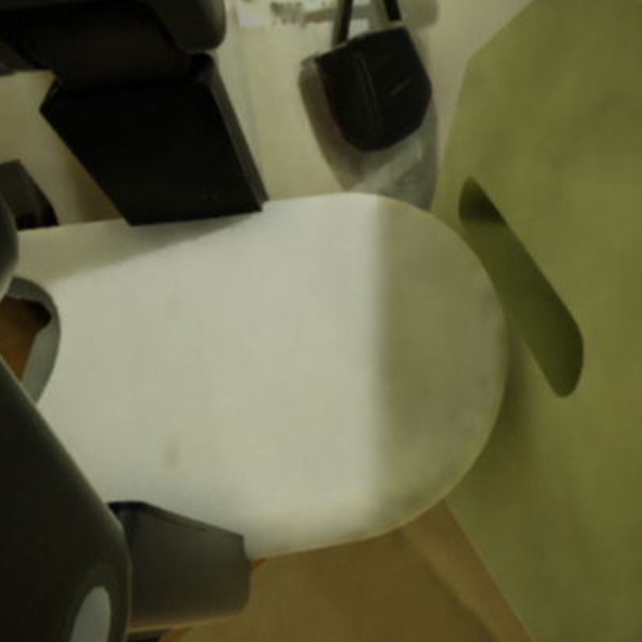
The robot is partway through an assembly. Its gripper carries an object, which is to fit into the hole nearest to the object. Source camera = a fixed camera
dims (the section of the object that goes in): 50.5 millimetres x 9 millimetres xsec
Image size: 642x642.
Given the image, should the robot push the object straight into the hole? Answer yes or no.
No. Tilt the object's rear end 12.3° toward the top of the picture and 9.6° nearer to the camera, pivoting on its leading end. Twist it 28.6° anticlockwise, as seen from its rear end. Move the object 8.2 mm toward the top of the picture and 0.9 mm further from the camera. Then push it straight in.
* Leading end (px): [500, 310]
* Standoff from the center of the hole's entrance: 0.5 mm
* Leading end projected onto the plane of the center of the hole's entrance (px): [503, 310]
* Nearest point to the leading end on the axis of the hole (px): [500, 257]
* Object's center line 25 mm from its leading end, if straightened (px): [344, 297]
